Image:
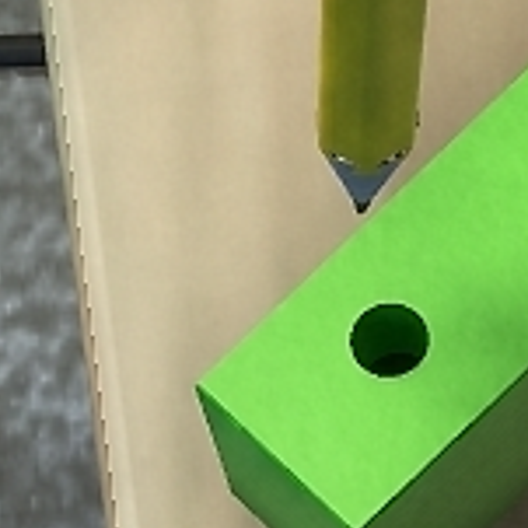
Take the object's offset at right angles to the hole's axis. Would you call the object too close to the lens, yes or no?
No
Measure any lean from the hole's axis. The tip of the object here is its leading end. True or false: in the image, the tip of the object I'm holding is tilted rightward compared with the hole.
False
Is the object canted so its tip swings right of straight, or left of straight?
Left
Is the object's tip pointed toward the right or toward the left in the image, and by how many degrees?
Toward the left, 5.1°
